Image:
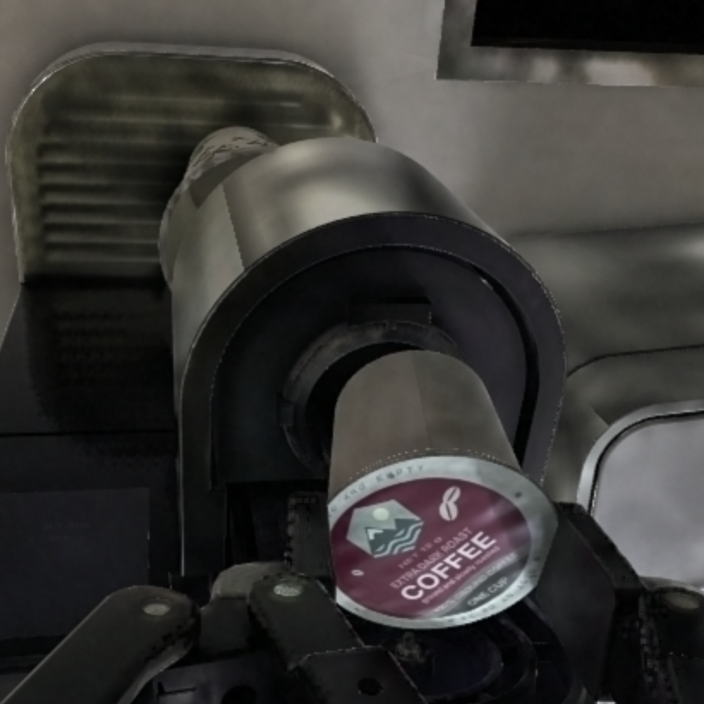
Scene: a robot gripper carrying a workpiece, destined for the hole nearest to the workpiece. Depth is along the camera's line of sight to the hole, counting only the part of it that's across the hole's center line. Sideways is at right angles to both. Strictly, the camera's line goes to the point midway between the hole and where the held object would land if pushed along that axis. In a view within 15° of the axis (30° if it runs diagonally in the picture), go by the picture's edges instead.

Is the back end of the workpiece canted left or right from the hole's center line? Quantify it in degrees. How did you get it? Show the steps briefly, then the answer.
Leading end at (411, 413)
30 mm back along its center line: (425, 499)
If it were straight, that would be at (448, 484)
The difference has a component of 27.4 px left
At about 4.74 px/mm, that's 27.4 / 4.74 = 5.8 mm
Its back end leans asin(5.8 / 30) = 11° that way, so its leading end points right
So: 11° left
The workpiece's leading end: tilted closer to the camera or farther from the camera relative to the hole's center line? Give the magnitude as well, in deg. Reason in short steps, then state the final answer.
If it were straight, the workpiece would be seen about 34° from end-on
It's seen about 38° from end-on
Its back end leans 38 - 34 = 4° farther from the camera, so its leading end points closer to the camera
So: 4° closer
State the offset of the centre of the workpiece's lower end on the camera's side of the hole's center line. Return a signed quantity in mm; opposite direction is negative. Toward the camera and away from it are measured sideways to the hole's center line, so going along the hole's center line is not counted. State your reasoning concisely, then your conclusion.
Leading end at (411, 413), hole at (381, 413)
Gap along the axis ≈ 38.4 mm
Pushed straight in, it lands at (375, 344)
Its miss has a component of 64.2 px closer to the camera
Scale that way ≈ 2.98 px/mm
Offset = 64.2 / 2.98 = 21.5 mm
So: 21.5
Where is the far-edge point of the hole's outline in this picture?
(409, 469)
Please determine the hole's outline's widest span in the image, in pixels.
157
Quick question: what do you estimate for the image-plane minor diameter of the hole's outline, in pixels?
130
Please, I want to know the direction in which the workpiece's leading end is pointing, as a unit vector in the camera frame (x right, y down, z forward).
[-0.01, -0.62, 0.79]
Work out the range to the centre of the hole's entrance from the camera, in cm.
24.7 cm
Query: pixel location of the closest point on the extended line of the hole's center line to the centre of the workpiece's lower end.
(416, 488)
